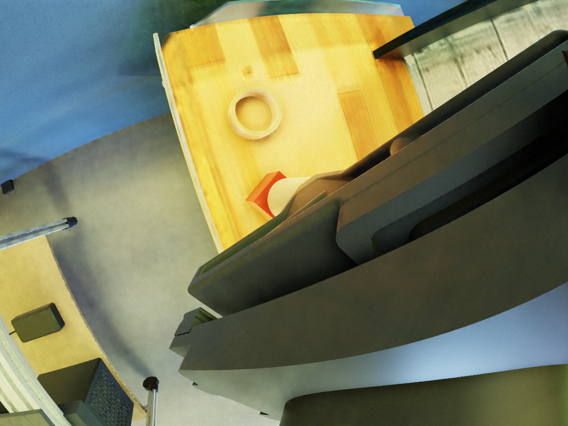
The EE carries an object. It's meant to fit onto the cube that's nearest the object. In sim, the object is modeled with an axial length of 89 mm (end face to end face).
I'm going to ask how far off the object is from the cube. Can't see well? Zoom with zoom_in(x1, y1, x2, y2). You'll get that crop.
zoom_in(220, 130, 350, 260)
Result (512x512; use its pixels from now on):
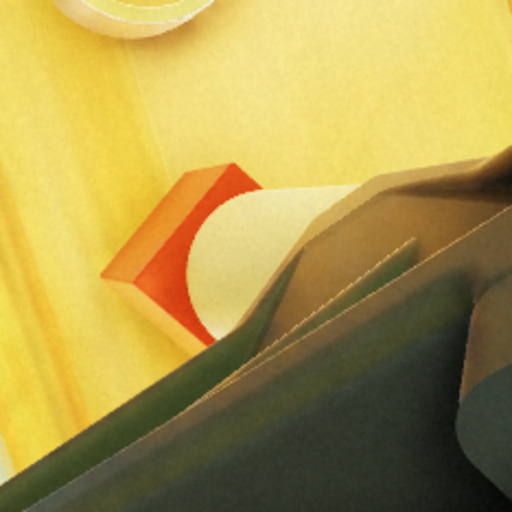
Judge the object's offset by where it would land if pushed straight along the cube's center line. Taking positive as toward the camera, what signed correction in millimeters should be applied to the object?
+3.0 mm
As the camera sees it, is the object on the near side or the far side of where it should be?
the far side
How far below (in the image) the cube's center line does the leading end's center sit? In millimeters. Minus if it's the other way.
-0.5
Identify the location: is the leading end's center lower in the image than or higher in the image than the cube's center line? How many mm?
higher, 0.5 mm
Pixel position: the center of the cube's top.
(244, 274)
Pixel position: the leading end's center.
(264, 273)
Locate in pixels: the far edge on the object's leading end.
(340, 279)
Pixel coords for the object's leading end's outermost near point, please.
(185, 267)
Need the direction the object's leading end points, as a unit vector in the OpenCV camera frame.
[-0.34, -0.09, 0.94]
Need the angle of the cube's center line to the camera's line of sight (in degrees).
19°
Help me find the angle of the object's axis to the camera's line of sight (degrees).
21°
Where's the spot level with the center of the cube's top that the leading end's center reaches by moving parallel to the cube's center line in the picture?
(260, 272)
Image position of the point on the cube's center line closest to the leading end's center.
(248, 274)
